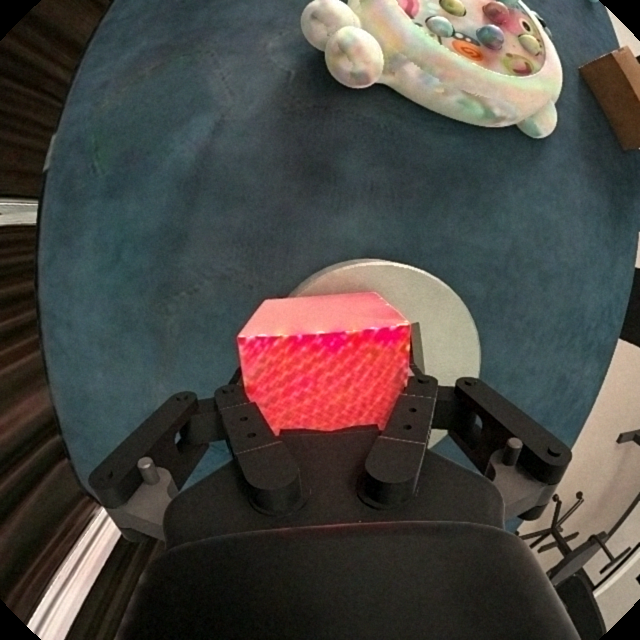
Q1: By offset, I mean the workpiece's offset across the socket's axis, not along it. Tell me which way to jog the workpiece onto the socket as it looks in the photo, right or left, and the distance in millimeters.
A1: Right, 27 millimeters
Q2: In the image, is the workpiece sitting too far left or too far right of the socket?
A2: Left
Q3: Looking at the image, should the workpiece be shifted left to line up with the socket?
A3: No
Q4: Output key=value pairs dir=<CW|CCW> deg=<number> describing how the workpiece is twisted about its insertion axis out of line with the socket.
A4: dir=CW deg=10
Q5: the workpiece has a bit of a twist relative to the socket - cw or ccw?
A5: cw
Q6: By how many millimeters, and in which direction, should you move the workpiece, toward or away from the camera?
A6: 35 mm away from the camera
